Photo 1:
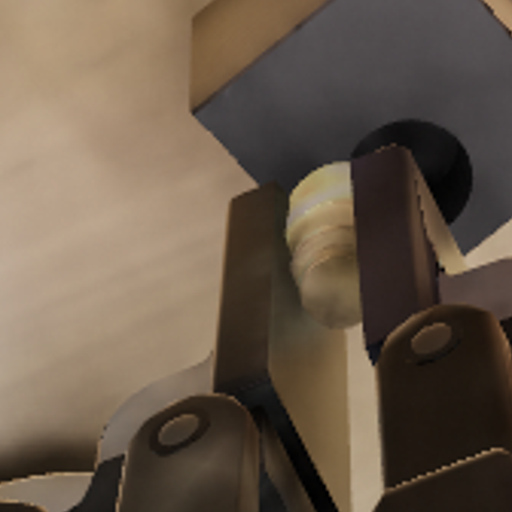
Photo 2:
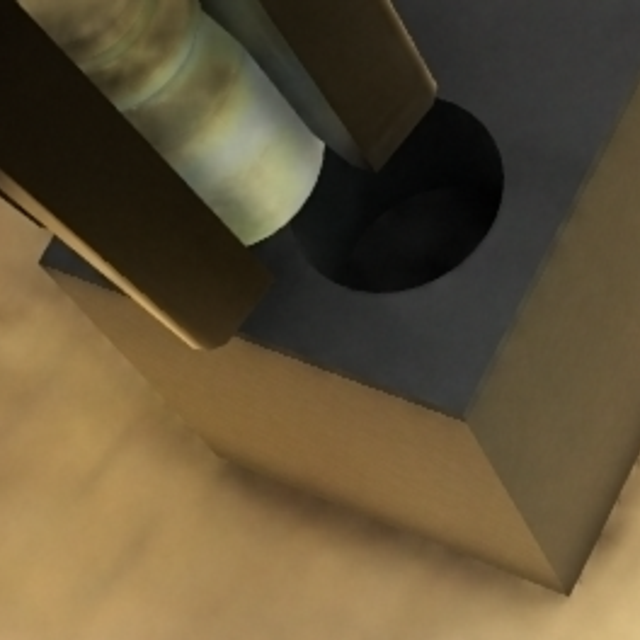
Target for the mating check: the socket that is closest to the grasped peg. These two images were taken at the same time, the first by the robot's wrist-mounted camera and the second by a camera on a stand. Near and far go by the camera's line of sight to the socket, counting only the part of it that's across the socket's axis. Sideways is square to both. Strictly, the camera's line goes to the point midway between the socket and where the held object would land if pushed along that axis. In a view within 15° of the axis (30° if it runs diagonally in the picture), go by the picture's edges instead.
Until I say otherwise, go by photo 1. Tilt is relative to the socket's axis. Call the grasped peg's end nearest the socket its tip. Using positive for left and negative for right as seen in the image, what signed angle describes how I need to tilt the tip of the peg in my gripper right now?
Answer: 6°
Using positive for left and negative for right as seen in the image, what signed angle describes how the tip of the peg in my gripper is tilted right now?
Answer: -6°
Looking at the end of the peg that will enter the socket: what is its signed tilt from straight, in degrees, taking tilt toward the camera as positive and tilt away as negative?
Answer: -2°
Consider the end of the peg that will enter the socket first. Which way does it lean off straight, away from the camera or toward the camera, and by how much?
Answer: Away from the camera, 2°
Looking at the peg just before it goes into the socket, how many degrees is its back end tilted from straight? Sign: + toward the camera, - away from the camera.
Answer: +2°
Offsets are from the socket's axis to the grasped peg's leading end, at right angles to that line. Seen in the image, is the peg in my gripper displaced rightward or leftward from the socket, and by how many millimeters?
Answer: Leftward, 8.1 mm
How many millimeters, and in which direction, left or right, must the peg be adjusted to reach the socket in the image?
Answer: 8.1 mm, right
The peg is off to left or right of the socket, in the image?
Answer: Left
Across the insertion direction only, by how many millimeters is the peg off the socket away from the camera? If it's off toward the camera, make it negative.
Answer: -2.5 mm
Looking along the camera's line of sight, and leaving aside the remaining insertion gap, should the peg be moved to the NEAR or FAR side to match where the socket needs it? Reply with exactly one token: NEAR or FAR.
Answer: FAR
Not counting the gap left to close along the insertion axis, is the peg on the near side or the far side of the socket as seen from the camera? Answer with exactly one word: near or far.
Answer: near
